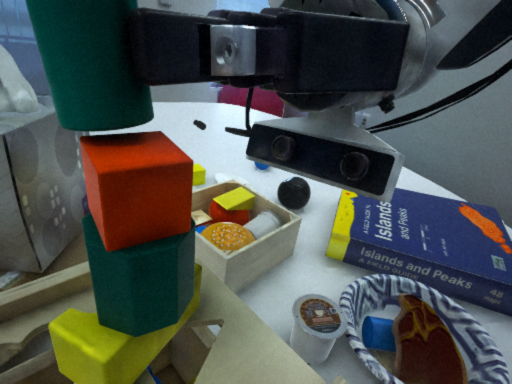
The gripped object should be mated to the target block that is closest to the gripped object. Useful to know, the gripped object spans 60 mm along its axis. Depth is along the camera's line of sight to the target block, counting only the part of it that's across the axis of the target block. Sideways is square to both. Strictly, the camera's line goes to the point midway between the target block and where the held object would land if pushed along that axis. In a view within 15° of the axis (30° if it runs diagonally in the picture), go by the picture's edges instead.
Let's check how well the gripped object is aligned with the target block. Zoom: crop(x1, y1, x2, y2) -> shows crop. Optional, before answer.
crop(10, 0, 240, 230)
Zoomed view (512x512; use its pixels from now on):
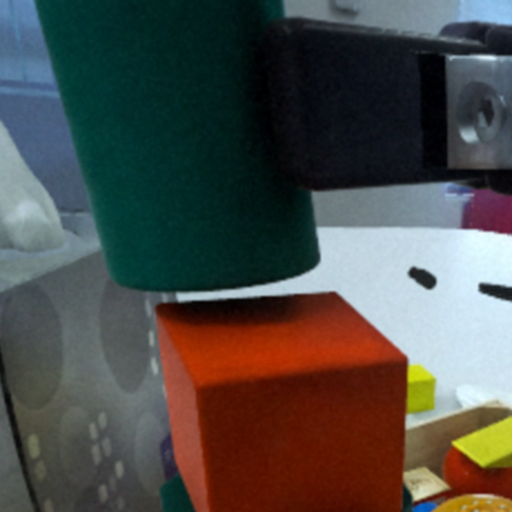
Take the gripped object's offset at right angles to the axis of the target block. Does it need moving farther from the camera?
No.
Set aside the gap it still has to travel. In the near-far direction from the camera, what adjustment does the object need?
Move it nearer the camera.
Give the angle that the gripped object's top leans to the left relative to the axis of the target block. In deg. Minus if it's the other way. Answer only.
6.8
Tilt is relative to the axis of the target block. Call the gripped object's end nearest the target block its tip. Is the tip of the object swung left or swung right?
It's swung right.
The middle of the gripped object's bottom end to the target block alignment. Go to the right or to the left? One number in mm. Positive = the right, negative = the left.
7.6
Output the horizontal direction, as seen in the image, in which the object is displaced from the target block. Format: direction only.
left
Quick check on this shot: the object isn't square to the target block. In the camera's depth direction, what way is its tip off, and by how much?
Toward the camera, 5.6°
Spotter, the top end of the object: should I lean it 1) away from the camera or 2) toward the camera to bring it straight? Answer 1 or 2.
2
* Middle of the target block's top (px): [278, 326]
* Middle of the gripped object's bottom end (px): [221, 271]
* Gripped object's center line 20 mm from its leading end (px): [193, 134]
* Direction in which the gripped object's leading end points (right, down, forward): [0.01, 0.90, 0.43]
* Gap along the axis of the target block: 3.5 mm
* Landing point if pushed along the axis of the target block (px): [223, 292]
